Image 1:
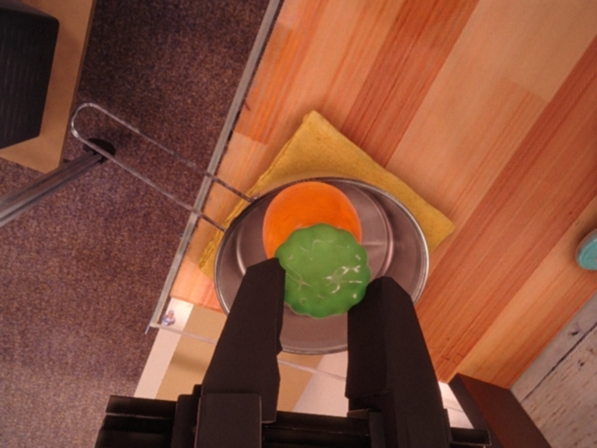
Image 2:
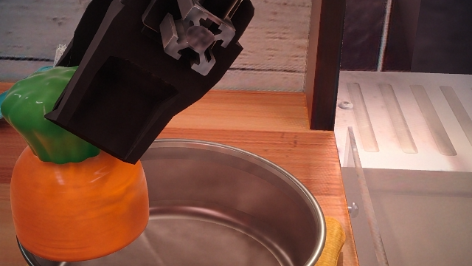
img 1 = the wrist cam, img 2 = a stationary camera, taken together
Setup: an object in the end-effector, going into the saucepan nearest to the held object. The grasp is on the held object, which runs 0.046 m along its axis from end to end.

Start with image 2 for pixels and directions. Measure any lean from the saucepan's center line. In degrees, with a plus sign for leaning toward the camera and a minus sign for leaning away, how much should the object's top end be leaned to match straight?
-2°

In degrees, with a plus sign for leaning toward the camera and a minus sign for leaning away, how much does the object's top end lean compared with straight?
+2°

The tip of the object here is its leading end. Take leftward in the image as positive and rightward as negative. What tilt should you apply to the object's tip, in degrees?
2°

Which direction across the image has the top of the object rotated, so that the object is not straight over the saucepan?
Left

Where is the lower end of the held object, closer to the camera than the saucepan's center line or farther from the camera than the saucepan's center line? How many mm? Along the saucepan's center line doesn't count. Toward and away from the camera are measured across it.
closer, 14.1 mm
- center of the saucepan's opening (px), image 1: (322, 277)
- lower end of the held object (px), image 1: (310, 226)
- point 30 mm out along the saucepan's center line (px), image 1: (332, 321)
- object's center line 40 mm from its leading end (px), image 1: (321, 277)
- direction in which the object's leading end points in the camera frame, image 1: [-0.05, -0.37, 0.93]
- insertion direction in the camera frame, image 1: [-0.07, -0.41, 0.91]
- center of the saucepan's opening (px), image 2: (174, 212)
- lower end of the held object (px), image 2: (83, 221)
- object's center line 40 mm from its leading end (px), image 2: (67, 96)
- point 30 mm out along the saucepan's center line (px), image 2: (173, 126)
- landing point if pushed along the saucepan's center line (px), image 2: (85, 244)
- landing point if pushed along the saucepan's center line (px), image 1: (308, 218)
